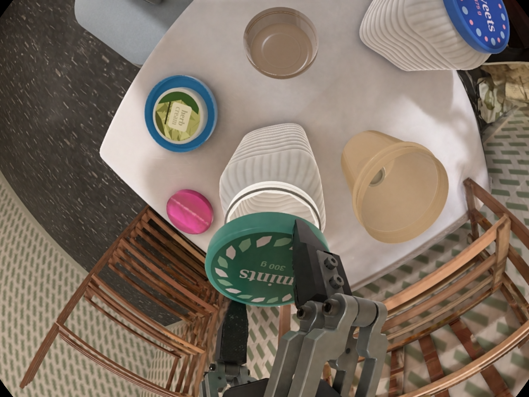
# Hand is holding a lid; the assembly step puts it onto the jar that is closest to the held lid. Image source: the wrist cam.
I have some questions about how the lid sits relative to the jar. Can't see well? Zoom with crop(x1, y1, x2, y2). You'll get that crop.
crop(170, 140, 360, 330)
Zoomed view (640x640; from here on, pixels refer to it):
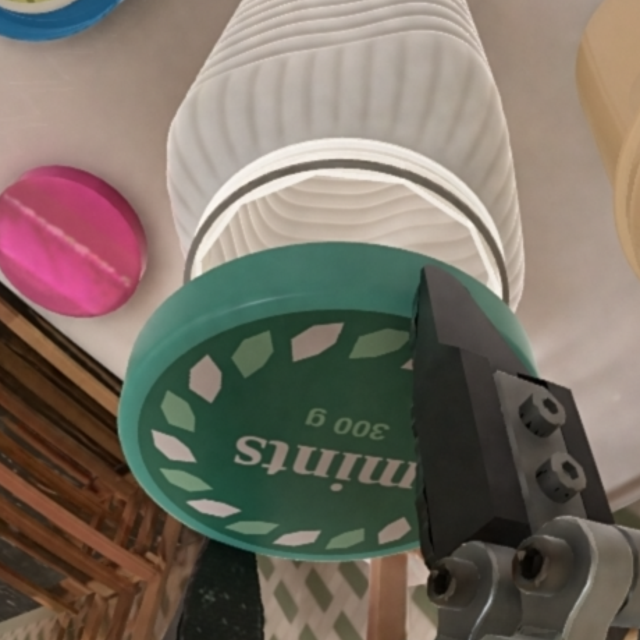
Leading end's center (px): [332, 409]
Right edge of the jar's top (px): [508, 322]
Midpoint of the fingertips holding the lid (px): [314, 390]
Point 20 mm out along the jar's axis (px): [340, 361]
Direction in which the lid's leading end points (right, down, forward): [0.00, -0.53, 0.85]
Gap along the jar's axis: 40 mm
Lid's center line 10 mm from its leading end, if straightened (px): [328, 444]
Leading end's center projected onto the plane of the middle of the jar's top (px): [342, 297]
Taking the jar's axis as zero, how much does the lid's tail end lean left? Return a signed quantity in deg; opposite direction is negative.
-5
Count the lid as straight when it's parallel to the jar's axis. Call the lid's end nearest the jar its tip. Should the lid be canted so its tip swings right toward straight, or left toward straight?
Right
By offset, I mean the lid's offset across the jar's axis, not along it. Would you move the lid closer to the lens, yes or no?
No
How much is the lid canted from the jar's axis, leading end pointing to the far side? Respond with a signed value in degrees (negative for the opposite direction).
-2
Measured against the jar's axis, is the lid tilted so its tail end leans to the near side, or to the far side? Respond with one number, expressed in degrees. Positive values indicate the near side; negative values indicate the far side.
-2
